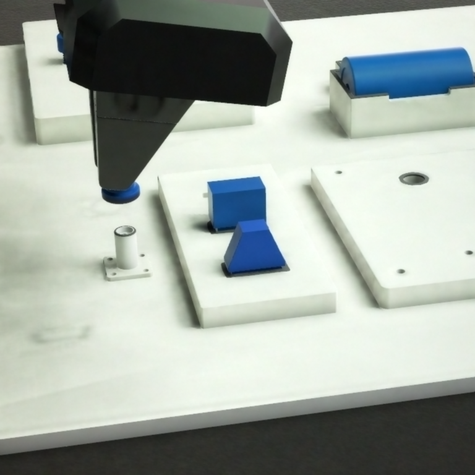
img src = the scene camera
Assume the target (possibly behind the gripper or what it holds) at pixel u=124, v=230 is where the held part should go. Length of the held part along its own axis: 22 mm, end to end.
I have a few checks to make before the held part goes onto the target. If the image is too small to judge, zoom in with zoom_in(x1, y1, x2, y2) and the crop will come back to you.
zoom_in(70, 160, 170, 260)
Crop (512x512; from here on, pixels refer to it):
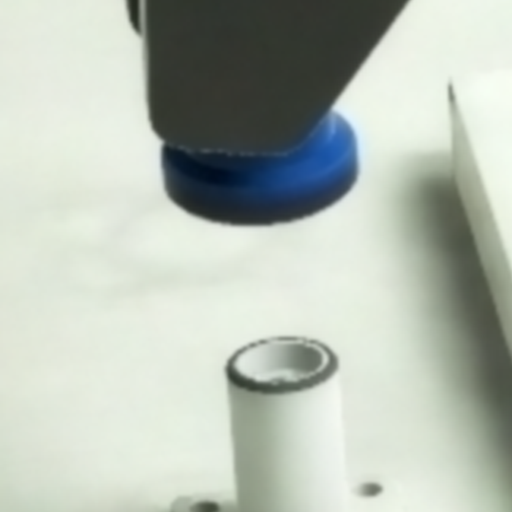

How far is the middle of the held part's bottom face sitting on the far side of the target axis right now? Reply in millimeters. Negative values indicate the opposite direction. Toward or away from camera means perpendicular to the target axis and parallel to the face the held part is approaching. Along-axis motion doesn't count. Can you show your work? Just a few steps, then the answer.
Leading end at (261, 181), target at (281, 360)
Gap along the axis ≈ 15.0 mm
Pushed straight on, it lands at (275, 365)
Its miss has a component of 3.9 px toward the camera
Scale that way ≈ 6.09 px/mm
Offset = 3.9 / 6.09 = 0.6 mm
Answer: -0.6
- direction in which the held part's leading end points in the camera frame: [0.03, 0.86, 0.51]
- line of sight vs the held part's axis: 62 degrees
